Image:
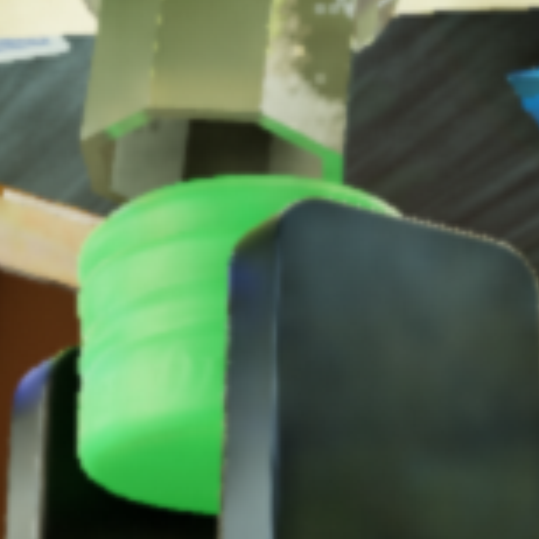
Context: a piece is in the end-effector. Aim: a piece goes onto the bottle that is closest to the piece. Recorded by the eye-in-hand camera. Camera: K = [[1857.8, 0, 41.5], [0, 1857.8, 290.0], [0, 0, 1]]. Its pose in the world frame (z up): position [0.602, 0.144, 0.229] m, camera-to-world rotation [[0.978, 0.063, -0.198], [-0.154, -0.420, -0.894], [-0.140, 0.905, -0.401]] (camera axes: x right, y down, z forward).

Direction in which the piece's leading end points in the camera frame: [0.03, -0.93, 0.37]

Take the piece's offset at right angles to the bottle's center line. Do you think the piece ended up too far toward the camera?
No

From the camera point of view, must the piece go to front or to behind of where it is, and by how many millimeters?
To front, 2 mm

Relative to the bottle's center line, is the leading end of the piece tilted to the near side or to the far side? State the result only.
Near side

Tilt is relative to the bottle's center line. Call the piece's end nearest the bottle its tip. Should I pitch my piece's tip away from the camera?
Yes.

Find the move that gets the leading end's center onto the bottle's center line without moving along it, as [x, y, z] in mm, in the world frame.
[-3.1, 2.8, 0.0]
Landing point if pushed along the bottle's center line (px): (255, 194)
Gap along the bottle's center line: 4 mm

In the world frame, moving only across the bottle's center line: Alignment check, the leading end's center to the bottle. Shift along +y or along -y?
+y

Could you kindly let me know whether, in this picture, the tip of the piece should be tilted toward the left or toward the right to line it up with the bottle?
The tip should be tilted toward the right.

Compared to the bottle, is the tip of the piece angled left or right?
Left.

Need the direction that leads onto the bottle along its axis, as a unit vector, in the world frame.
[0.00, 0.00, -1.00]
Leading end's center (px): (251, 239)

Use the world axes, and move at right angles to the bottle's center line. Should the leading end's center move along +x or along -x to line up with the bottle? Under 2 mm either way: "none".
-x
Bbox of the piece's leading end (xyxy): [81, 166, 422, 301]
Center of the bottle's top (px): (212, 174)
